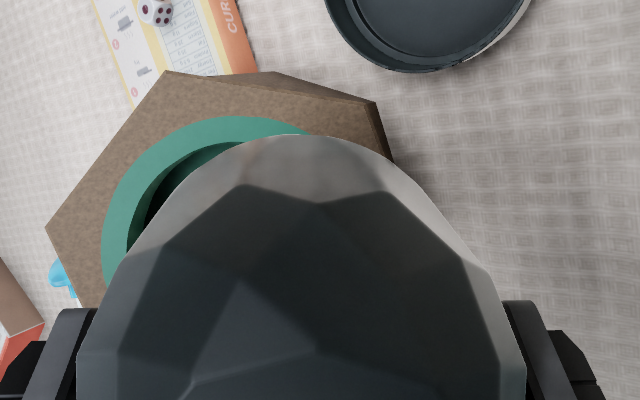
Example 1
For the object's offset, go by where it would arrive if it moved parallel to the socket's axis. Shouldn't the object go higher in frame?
No

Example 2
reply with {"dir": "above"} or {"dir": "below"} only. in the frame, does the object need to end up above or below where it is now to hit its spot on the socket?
{"dir": "below"}

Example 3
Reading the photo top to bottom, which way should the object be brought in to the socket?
Toward the bottom

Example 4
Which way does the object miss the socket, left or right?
right

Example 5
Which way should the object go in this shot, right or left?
It should go left.

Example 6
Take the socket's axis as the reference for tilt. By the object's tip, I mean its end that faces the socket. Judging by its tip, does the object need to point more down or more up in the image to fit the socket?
down
